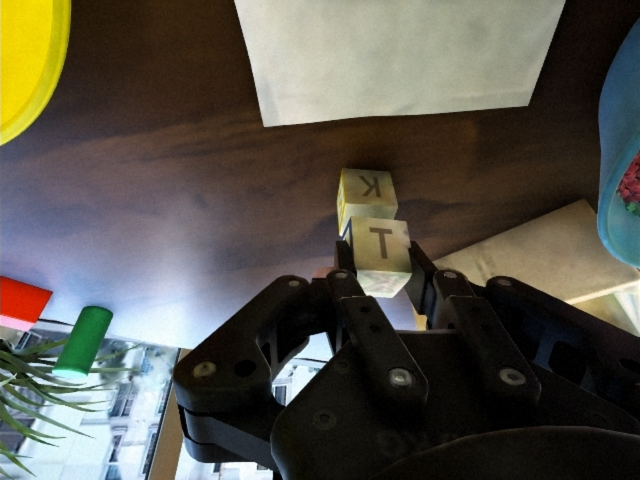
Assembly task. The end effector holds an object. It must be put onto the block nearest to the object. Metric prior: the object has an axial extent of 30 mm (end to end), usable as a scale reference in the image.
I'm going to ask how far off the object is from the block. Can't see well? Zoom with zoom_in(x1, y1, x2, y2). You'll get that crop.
zoom_in(260, 130, 420, 290)
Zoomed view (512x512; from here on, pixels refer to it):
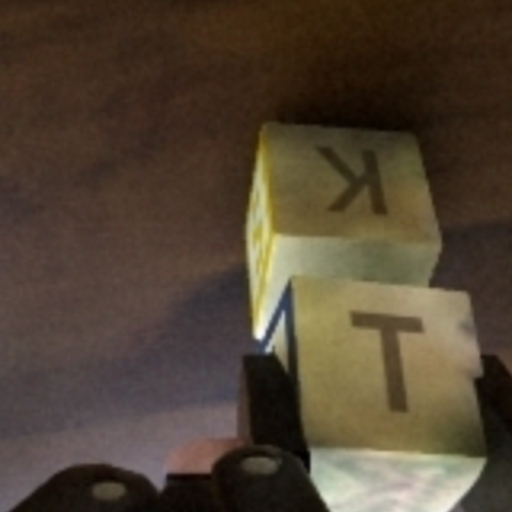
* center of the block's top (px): (343, 296)
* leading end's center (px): (352, 332)
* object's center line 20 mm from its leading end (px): (363, 436)
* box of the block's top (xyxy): [252, 234, 446, 350]
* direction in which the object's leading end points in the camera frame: [-0.01, -0.84, 0.54]
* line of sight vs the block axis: 49 deg
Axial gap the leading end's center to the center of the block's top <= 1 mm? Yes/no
no
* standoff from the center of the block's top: 10.4 mm
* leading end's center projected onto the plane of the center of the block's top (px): (346, 286)
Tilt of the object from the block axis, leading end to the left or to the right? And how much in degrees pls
1 deg right
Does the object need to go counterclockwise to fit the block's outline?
Yes
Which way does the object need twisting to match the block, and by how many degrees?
Counterclockwise, 6°
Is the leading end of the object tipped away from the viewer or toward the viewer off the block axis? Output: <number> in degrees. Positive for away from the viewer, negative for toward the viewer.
-5
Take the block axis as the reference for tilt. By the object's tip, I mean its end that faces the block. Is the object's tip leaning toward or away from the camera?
It's leaning toward the camera.
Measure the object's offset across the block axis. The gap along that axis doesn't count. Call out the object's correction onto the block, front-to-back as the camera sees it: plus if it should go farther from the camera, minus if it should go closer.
+2.4 mm
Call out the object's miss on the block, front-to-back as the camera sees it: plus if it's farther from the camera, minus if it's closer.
-2.4 mm
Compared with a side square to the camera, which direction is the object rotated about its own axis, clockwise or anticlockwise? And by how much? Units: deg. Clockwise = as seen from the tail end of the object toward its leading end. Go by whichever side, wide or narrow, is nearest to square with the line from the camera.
21 deg clockwise
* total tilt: 6 deg
